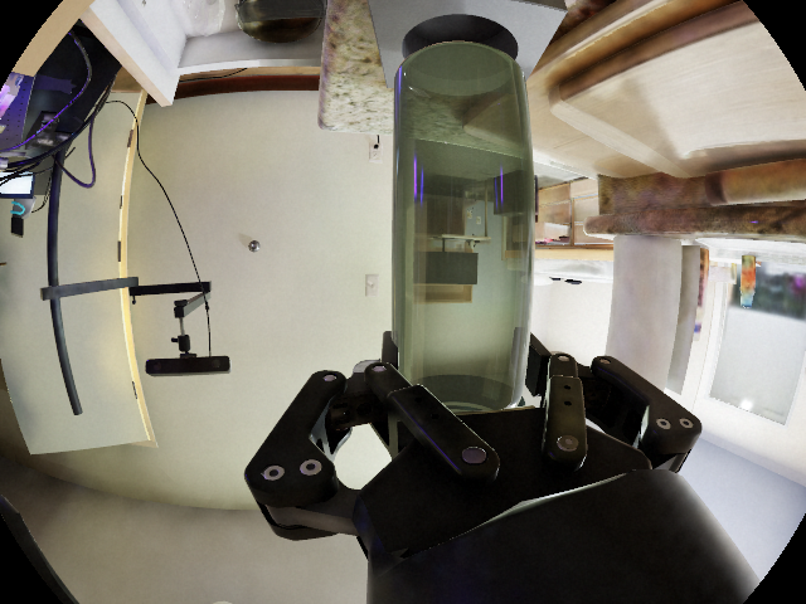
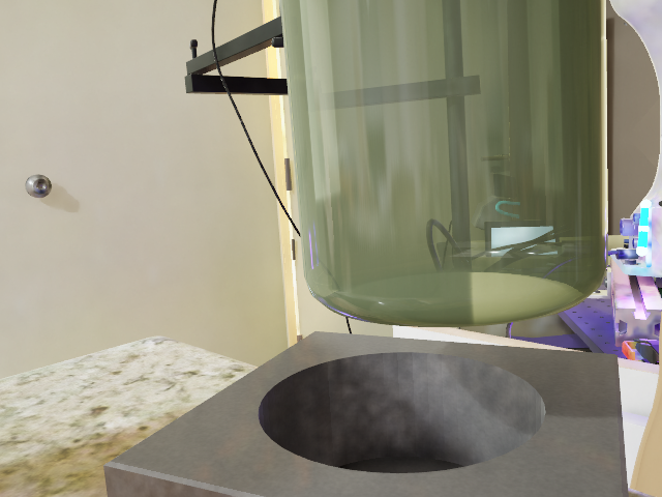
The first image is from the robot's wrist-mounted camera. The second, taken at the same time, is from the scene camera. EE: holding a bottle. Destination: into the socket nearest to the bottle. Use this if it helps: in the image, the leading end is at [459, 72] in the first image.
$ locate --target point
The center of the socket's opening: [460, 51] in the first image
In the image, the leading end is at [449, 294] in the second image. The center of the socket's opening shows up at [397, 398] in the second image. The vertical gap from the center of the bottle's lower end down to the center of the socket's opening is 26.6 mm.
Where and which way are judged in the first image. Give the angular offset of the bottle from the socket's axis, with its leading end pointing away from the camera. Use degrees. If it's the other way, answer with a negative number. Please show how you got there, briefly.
Leading end at [459, 72]
50 mm back along its center line: [462, 155]
If it were straight, that would be at [462, 155]
The difference has a component of 0.5 px away from the camera
At about 0.65 px/mm, that's 0.5 / 0.65 = 0.8 mm
Its back end leans asin(0.8 / 50) = 1° that way, so its leading end points toward the camera
Final answer: -1

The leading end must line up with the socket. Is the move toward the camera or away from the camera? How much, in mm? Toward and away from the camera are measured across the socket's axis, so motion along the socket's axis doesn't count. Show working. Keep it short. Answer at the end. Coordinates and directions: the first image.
The first image: leading end at [459, 72], socket at [460, 51]
The second image: leading end at [449, 294], socket at [397, 398]
Let g be the gap along the axis, d the offset away from the first image's camera, and s the offset to the right in the first image
s ≈ -1.1 mm
In the first image it looks 12.4 mm out along the axis: 0.78 g + 0.62 d = 12.4
In the second image it looks 13.6 mm across the axis (right is positive): -0.98 d - 0.21 s = 13.6
Solving: g = 26.7 mm, d = -13.6 mm
Final answer: Away, 13.6 mm

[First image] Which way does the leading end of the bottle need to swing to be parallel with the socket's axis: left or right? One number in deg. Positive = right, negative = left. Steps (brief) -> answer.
Leading end at [459, 72]
50 mm back along its center line: [462, 155]
If it were straight, that would be at [462, 155]
The difference has a component of 0.4 px right
At about 2.03 px/mm, that's 0.4 / 2.03 = 0.2 mm
Its back end leans asin(0.2 / 50) = 0° that way
Final answer: 0
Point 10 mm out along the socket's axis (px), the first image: [460, 63]
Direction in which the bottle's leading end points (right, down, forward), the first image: [0.01, -0.99, -0.15]
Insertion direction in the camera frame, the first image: [0.02, -0.99, -0.13]
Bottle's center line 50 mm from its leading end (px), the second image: [438, 80]
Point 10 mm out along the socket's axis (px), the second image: [395, 360]
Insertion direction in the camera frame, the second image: [0.06, 0.99, 0.14]
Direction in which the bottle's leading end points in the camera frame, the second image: [0.08, 0.99, 0.14]
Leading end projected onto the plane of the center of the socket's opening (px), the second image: [452, 400]
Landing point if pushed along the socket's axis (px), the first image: [457, 38]
